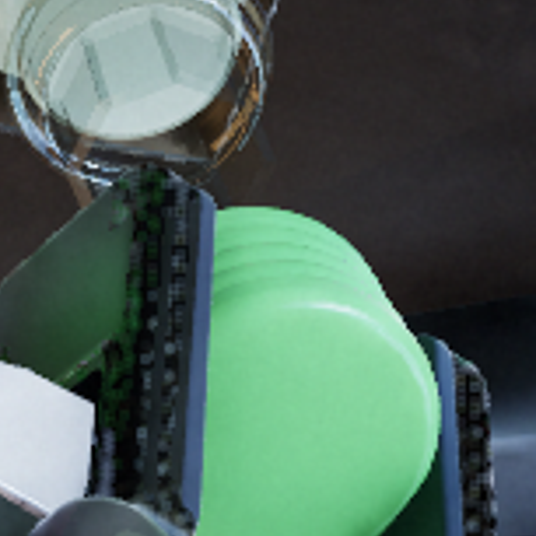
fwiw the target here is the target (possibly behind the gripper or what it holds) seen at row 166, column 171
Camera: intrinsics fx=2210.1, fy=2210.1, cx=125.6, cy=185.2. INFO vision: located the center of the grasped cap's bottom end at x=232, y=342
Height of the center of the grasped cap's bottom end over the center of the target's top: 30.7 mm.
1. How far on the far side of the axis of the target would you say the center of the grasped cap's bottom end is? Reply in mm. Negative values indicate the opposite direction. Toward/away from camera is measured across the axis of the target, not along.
0

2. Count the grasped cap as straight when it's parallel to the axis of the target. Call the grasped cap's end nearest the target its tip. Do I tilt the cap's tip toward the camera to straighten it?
Yes.

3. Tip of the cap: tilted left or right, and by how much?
Left by 4°

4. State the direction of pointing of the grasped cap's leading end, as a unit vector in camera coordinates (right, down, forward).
[-0.18, -0.38, 0.91]

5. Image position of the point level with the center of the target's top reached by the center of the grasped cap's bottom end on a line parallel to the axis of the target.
x=172, y=163
